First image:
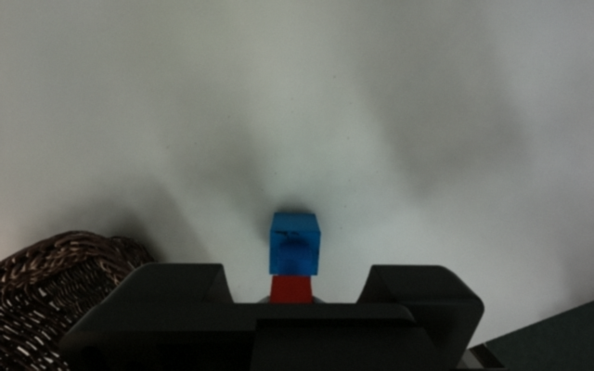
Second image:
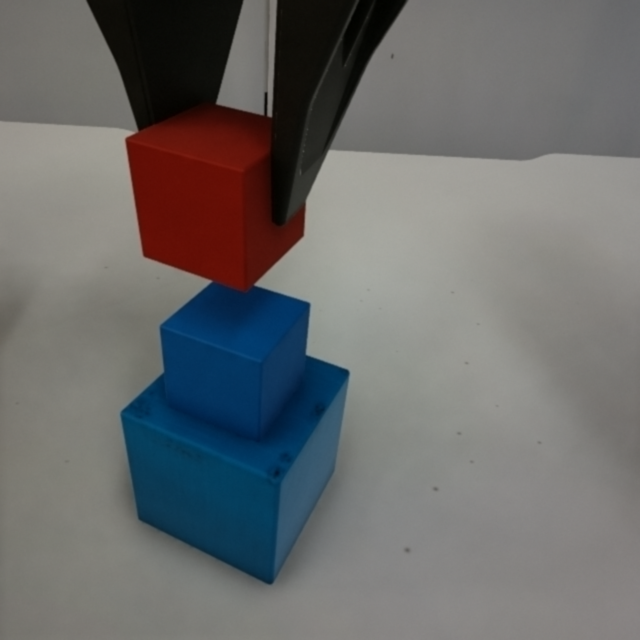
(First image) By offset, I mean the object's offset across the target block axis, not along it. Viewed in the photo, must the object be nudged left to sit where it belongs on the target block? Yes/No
No

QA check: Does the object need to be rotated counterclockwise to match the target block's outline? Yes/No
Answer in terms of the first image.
Yes

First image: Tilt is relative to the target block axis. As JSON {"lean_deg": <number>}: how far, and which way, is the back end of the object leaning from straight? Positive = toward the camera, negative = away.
{"lean_deg": -4}

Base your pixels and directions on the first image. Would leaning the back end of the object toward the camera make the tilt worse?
No

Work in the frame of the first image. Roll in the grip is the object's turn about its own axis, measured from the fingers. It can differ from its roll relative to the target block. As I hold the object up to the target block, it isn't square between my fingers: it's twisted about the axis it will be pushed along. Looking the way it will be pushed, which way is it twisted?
Clockwise
